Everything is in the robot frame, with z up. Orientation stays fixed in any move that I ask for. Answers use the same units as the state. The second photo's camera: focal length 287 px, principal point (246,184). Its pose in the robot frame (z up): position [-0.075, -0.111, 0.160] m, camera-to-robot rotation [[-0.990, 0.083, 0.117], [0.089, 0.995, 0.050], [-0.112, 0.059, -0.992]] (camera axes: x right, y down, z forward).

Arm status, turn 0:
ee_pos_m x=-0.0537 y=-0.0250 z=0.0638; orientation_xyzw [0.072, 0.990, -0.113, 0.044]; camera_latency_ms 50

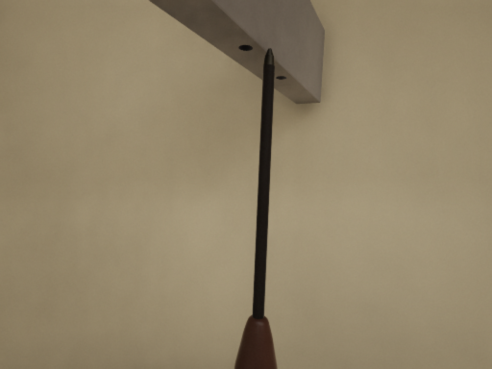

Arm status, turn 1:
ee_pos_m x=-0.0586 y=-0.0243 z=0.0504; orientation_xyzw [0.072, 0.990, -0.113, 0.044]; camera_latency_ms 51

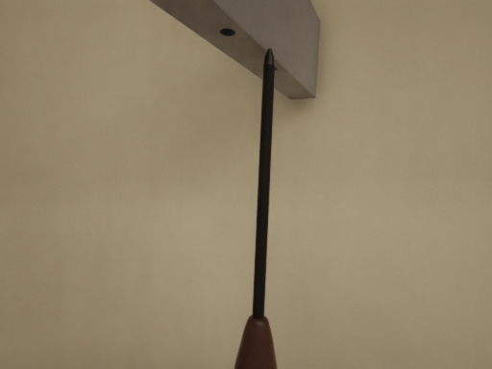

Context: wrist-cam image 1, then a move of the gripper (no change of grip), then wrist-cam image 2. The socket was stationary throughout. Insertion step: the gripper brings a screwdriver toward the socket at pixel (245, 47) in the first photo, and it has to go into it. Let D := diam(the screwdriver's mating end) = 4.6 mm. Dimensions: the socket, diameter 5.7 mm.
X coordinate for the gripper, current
-0.0586 m
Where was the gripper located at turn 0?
x=-0.0537 y=-0.0250 z=0.0638
